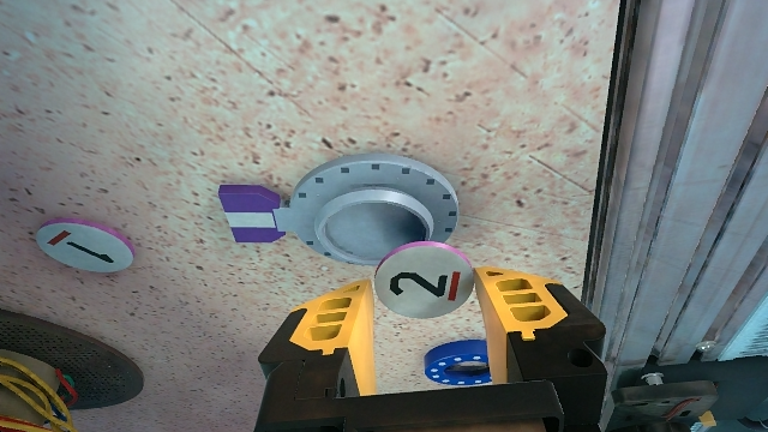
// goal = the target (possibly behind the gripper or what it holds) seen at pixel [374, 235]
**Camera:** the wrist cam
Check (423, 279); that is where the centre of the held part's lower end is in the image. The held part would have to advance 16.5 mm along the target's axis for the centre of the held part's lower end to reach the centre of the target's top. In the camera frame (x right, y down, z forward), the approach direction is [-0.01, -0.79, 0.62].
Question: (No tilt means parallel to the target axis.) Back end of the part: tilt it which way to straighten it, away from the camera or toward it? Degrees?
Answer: Away from the camera, 16°
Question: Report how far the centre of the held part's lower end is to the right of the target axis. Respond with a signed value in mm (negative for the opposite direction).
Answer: 20
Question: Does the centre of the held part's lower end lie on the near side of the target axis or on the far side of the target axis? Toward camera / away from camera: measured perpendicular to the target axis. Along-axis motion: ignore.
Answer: far side
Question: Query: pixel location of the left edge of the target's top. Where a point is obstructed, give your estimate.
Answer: (317, 237)
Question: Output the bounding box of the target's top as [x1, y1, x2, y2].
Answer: [316, 199, 431, 266]
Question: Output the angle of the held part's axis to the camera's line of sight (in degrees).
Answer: 43
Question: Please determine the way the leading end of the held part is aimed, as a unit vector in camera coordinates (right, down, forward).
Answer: [0.01, -0.58, 0.81]
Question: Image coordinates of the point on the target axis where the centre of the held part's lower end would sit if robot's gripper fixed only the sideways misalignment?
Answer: (374, 269)
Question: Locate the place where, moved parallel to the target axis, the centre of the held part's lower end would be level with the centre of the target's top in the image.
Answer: (421, 245)
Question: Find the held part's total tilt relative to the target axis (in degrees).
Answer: 16
